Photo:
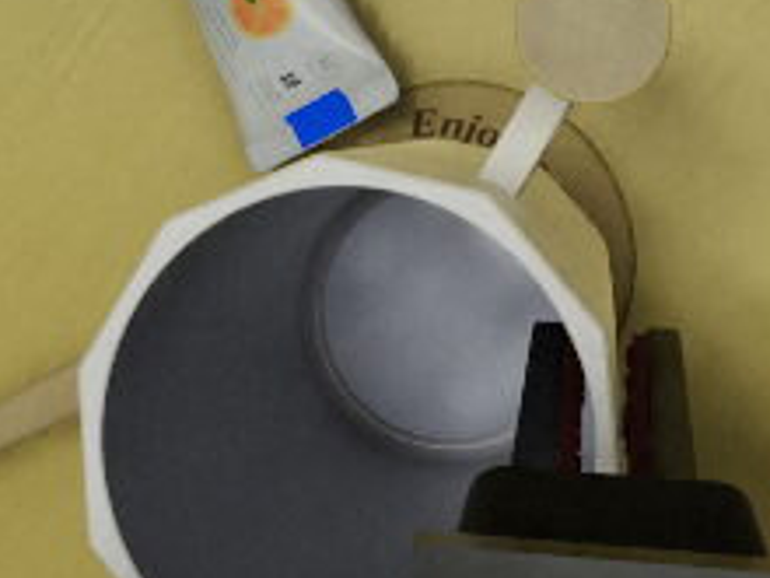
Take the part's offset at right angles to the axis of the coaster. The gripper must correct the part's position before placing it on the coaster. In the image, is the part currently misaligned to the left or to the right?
To the right
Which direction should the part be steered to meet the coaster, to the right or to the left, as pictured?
It should be steered to the left.
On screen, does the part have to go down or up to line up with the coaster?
Up
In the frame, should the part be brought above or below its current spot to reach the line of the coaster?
Above
